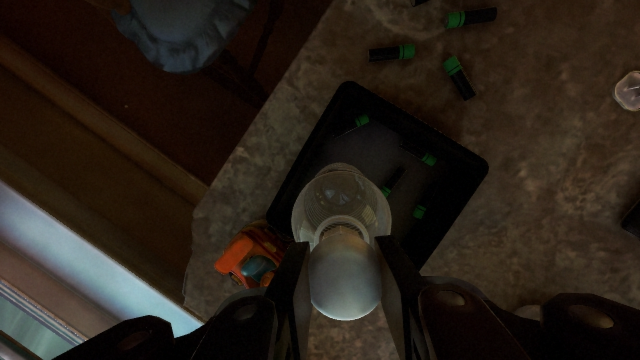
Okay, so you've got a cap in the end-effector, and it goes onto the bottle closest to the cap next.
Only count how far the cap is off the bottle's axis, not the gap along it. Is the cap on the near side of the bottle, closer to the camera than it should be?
Yes

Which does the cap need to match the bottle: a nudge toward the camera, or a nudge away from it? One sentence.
It needs a nudge away from the camera.

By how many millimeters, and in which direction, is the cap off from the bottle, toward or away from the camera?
3.0 mm toward the camera
